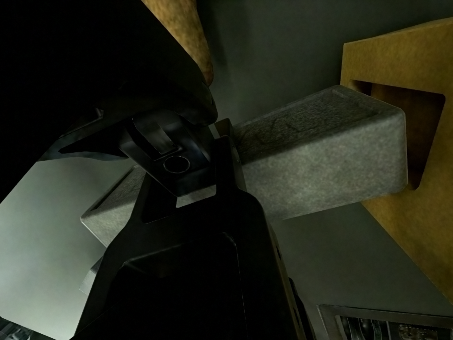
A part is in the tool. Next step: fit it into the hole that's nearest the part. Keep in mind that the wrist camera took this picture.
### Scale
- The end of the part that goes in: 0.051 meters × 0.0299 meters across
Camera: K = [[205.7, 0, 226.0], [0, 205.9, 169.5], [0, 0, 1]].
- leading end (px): [369, 126]
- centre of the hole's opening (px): [376, 126]
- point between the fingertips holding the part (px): [225, 163]
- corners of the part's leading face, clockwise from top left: [340, 82], [409, 106], [412, 190], [349, 137]
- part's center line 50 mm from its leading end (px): [251, 165]
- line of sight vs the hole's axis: 60 deg
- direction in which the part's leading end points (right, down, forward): [0.91, -0.31, -0.28]
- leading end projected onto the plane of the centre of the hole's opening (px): [385, 124]
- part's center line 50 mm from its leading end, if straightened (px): [245, 142]
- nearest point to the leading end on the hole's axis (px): [361, 128]
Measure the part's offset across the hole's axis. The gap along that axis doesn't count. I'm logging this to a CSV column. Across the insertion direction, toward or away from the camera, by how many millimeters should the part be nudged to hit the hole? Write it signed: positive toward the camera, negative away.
-6
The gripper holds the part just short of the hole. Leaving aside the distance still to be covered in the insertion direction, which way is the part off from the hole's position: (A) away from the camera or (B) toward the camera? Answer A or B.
B
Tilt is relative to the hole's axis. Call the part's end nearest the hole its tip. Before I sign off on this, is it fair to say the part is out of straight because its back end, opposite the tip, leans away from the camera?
Yes
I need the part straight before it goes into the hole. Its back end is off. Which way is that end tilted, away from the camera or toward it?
Away from the camera.
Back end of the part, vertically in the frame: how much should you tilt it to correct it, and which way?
13°, up
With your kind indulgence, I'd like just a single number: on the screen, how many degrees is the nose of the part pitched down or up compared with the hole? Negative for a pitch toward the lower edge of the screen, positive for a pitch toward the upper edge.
+13°
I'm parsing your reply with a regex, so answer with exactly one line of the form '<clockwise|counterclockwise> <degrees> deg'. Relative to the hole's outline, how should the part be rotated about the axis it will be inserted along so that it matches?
counterclockwise 2 deg
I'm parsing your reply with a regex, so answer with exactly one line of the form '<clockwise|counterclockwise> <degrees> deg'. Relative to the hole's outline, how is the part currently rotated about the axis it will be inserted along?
clockwise 2 deg
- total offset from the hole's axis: 6 mm
